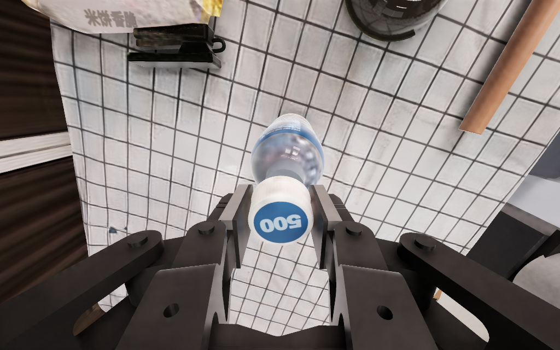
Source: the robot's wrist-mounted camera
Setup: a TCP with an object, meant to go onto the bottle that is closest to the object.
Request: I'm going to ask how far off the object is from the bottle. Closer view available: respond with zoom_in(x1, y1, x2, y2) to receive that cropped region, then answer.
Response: zoom_in(210, 140, 320, 250)
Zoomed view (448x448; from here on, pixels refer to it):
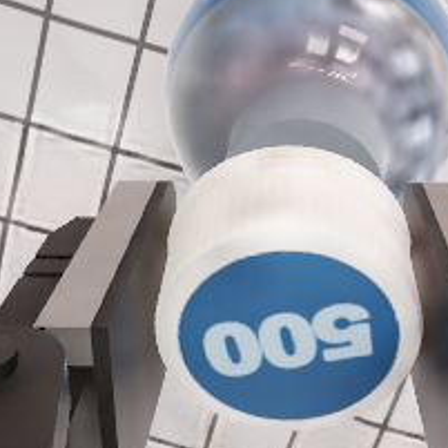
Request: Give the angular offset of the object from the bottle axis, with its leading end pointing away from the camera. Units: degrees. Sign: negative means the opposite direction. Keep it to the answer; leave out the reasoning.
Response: -7
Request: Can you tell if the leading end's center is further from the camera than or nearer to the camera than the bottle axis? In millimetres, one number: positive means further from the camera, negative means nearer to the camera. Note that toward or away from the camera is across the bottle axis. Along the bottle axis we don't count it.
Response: 0
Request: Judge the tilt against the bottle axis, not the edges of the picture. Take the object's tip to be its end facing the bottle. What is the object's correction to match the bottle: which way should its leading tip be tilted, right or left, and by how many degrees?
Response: Right, 5 degrees
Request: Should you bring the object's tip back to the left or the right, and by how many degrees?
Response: The right, 5°
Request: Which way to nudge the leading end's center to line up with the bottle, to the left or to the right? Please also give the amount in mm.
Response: Right, 1 mm
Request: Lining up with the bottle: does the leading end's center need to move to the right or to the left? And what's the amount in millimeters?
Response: Right, 1 mm
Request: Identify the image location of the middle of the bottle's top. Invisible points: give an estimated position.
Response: [300, 197]
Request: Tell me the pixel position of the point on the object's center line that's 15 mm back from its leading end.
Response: [288, 328]
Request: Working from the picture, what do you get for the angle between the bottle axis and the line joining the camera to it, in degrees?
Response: 25 degrees
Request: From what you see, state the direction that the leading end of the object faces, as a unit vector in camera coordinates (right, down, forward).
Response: [0.01, -0.47, 0.88]
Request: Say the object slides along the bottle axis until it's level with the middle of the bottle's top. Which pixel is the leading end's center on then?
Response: [297, 195]
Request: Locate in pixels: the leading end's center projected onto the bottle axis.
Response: [293, 252]
